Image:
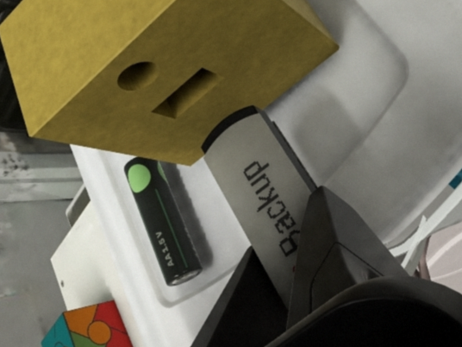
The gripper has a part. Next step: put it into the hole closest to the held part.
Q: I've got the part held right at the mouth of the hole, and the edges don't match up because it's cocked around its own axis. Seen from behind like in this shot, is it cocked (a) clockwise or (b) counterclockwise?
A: a

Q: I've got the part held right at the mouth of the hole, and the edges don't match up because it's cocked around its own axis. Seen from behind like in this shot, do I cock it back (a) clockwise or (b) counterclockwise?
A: b

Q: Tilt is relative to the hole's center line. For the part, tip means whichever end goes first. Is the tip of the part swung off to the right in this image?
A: No.

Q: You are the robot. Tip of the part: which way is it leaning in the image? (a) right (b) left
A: b

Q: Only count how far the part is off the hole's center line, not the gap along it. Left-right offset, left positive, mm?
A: -6.5 mm

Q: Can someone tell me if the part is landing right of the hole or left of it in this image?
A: It's landing right of it.

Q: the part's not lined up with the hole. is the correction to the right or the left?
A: to the left

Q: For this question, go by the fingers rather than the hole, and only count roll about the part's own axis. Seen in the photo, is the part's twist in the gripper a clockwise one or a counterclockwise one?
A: It's a clockwise twist.

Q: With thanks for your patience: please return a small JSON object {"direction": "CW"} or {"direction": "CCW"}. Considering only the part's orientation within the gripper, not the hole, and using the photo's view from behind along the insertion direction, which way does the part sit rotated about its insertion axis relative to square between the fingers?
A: {"direction": "CW"}

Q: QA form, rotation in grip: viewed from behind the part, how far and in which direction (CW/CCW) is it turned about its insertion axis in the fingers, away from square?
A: 14° CW
